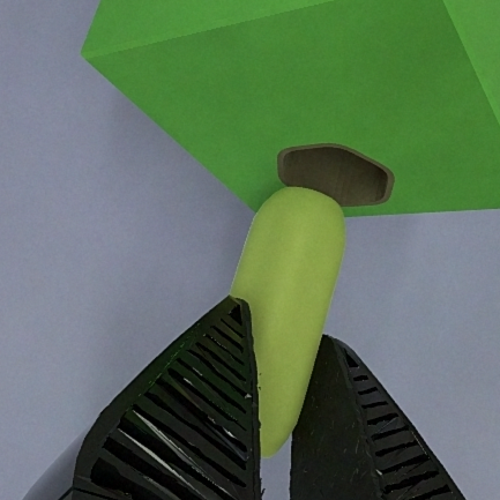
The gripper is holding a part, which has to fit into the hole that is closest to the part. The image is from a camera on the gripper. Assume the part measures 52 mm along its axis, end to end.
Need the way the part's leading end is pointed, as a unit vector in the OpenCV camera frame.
[0.27, -0.93, 0.24]
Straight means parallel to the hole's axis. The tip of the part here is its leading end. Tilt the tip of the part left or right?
Left
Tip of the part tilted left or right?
Right
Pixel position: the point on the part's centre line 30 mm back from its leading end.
(269, 337)
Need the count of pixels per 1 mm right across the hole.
4.8
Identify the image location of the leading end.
(310, 200)
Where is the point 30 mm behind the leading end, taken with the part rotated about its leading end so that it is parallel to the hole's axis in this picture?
(278, 336)
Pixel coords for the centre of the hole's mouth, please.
(334, 177)
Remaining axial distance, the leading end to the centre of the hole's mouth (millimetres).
5 mm
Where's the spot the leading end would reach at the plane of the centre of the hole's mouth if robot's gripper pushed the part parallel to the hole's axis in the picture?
(315, 178)
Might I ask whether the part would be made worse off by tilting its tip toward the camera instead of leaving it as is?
Yes
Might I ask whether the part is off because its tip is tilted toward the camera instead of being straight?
Yes
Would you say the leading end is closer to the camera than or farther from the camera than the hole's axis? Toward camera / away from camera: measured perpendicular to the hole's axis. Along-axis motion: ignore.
Farther
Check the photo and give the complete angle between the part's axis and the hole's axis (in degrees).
6.7°
